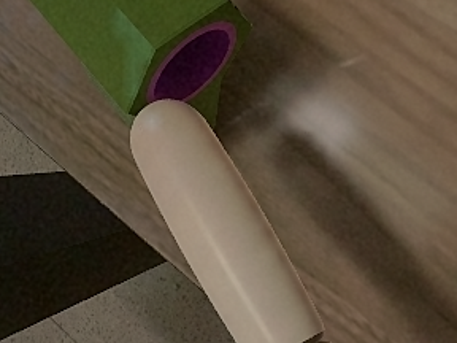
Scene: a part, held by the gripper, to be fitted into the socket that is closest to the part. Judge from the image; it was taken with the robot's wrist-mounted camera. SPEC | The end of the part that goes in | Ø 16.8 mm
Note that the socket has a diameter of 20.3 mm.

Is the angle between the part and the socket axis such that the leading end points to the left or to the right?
right
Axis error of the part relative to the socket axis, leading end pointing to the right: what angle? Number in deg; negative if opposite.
8
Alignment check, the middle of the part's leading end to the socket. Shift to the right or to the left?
right
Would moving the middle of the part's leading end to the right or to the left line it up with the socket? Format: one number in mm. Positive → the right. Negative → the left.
11.9
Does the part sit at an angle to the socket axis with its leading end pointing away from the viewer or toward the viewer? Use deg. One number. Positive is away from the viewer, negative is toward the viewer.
12
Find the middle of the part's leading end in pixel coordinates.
(153, 111)
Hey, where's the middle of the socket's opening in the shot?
(192, 69)
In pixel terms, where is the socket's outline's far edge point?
(202, 84)
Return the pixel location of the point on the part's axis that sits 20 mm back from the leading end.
(197, 187)
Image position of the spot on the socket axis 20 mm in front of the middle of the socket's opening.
(254, 138)
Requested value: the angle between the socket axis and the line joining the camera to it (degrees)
66
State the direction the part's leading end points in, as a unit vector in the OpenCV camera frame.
[-0.47, -0.82, 0.33]
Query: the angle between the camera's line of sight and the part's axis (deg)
55
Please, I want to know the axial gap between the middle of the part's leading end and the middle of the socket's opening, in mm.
1.9
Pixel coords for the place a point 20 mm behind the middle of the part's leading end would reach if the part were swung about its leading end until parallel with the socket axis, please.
(214, 182)
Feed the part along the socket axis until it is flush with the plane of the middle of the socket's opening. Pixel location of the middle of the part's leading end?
(147, 104)
